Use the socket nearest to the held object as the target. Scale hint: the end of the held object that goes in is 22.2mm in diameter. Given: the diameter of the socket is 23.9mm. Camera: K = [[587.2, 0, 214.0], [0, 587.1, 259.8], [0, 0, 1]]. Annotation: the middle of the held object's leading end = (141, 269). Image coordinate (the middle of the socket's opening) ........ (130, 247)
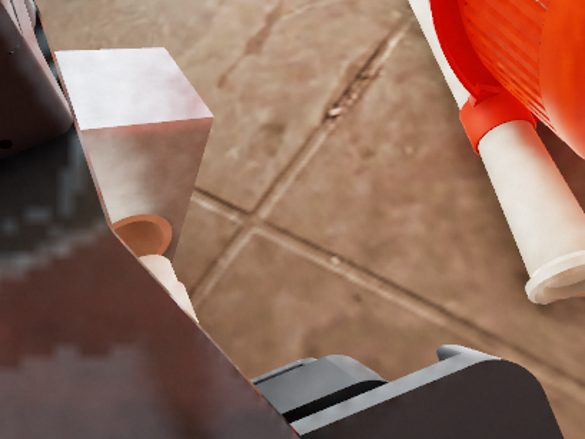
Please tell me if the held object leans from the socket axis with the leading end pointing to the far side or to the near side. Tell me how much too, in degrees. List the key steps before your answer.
Leading end at (141, 269)
10 mm back along its center line: (150, 296)
If it were straight, that would be at (153, 293)
The difference has a component of 2.0 px to the far side
At about 1.63 px/mm, that's 2.0 / 1.63 = 1.2 mm
Its tail end leans asin(1.2 / 10) = 7° that way, so its leading end points to the near side
Answer: 7 deg to the near side
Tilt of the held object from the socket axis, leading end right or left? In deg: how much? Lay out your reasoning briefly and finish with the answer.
Leading end at (141, 269)
10 mm back along its center line: (150, 296)
If it were straight, that would be at (153, 293)
The difference has a component of 3.7 px left
At about 3.19 px/mm, that's 3.7 / 3.19 = 1.2 mm
Its tail end leans asin(1.2 / 10) = 7° that way, so its leading end points right
Answer: 7 deg right
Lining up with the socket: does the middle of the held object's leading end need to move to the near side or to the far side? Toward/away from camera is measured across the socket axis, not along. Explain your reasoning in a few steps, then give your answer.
Leading end at (141, 269), socket at (130, 247)
Gap along the axis ≈ 8.1 mm
Pushed straight in, it lands at (132, 251)
Its miss has a component of 5.2 px to the far side
Scale that way ≈ 1.78 px/mm
Offset = 5.2 / 1.78 = 2.9 mm
Answer: near side
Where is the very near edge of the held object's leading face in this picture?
(134, 257)
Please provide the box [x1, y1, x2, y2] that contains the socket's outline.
[94, 220, 164, 271]
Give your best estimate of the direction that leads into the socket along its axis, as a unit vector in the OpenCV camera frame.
[-0.44, -0.74, 0.51]
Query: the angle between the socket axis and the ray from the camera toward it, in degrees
54
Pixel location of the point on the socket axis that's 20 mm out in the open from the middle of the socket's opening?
(153, 293)
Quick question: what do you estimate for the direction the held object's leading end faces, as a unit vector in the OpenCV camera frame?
[-0.35, -0.84, 0.42]
